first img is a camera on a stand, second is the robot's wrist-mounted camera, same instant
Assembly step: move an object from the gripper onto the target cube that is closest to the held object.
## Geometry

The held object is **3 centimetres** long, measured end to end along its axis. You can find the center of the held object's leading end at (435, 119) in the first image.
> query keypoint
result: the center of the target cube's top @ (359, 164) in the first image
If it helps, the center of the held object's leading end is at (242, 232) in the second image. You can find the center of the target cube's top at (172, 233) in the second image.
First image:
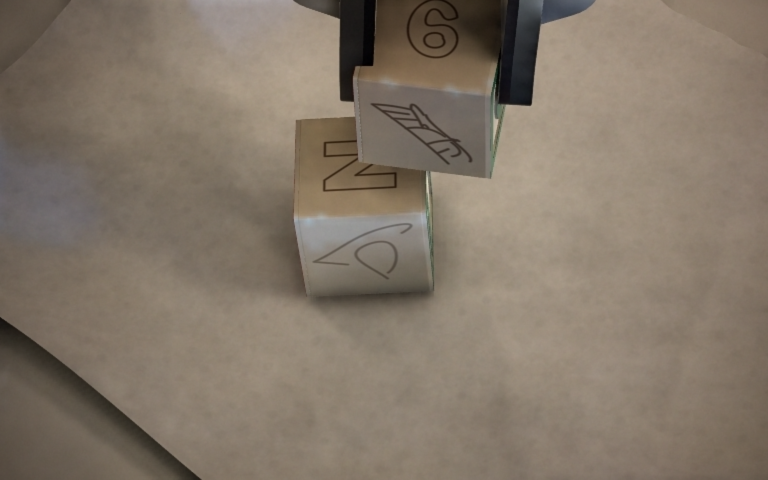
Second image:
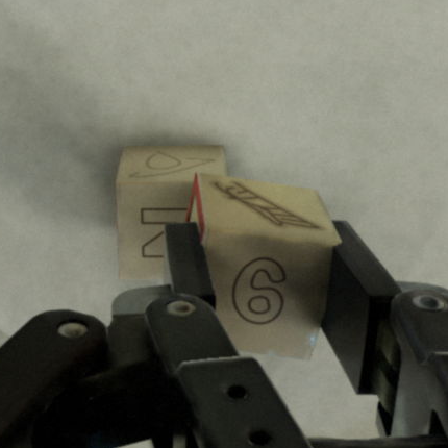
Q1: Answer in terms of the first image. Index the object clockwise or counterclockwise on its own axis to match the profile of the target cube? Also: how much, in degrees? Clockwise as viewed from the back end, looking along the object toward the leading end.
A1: 11° counterclockwise
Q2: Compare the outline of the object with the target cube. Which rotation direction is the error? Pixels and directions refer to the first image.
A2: Clockwise
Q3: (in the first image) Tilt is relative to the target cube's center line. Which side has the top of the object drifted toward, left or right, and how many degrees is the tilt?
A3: Right, 2°
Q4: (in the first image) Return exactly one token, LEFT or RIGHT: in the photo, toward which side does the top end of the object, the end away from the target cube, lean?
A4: RIGHT
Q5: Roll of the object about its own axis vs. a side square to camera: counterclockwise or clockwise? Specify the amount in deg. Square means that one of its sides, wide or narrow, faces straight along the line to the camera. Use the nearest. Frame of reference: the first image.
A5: 11° clockwise
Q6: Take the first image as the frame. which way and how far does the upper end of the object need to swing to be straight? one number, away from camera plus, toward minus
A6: +2°
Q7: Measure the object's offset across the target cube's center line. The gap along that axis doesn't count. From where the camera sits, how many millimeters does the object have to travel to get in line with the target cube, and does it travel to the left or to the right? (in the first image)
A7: 18.0 mm, to the left
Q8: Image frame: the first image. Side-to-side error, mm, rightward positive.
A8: 18.0 mm
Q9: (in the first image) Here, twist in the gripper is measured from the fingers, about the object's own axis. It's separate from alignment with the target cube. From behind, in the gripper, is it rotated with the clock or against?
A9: with
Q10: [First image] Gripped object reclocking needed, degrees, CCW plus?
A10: +9°
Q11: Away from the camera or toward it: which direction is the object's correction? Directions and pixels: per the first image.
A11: Toward the camera.
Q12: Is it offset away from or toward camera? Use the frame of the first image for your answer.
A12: Away
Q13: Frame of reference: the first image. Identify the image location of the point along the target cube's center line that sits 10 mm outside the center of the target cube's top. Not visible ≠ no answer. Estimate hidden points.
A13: (356, 136)
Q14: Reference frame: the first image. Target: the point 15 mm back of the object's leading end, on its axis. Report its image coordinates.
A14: (434, 77)
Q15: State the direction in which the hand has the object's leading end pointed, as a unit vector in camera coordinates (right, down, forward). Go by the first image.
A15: [0.03, 0.58, 0.81]
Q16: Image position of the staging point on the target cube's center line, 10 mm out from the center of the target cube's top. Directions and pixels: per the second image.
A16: (172, 250)
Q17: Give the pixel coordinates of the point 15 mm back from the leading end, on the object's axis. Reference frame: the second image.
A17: (250, 263)
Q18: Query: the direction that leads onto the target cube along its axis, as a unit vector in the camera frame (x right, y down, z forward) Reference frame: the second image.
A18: [0.08, -0.39, 0.92]
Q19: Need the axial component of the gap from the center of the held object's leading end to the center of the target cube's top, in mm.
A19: 8.9
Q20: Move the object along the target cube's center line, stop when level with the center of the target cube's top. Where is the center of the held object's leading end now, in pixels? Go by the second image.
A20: (240, 218)
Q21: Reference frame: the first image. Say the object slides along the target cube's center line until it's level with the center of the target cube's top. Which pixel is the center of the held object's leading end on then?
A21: (438, 145)
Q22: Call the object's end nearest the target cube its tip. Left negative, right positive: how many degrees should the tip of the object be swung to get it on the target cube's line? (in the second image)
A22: 2°
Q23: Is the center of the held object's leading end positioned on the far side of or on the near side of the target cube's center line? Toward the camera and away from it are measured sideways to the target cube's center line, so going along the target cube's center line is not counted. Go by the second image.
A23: near side
